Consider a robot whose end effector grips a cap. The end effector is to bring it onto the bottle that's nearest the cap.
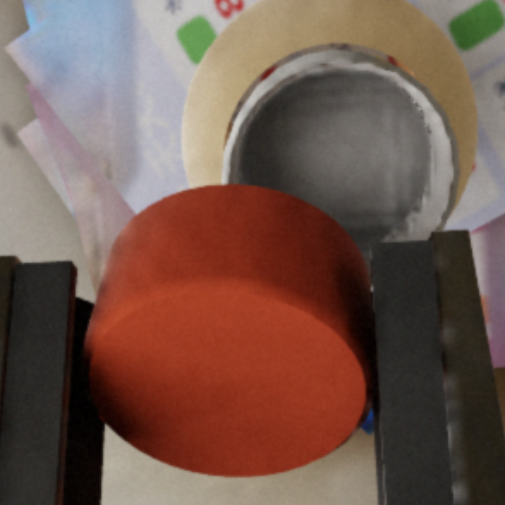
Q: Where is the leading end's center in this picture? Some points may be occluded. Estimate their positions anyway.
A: (236, 295)
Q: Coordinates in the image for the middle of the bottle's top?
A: (339, 178)
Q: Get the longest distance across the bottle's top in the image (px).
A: 243 px
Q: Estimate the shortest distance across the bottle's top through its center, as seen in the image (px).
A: 232 px
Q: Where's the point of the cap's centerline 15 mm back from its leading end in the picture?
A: (228, 367)
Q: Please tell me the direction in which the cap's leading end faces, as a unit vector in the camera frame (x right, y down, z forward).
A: [0.08, -0.70, 0.71]
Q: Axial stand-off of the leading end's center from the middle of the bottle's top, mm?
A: Can't tell exactly when looking along the axis: roughly 6 to 20 mm. A side view would help.
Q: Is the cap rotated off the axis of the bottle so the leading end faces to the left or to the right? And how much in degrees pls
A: Right, 1°
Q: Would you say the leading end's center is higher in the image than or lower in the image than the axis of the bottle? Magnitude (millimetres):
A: Lower, 16 mm
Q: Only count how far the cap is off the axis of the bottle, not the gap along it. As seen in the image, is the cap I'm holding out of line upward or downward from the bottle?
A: downward
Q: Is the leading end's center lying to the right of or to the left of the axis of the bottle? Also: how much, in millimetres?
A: Left, 15 mm
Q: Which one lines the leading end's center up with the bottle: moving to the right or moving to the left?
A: Right
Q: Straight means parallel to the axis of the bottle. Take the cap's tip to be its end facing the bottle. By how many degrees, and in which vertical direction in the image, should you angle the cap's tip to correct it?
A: 24° down
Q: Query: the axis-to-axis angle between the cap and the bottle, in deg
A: 24°
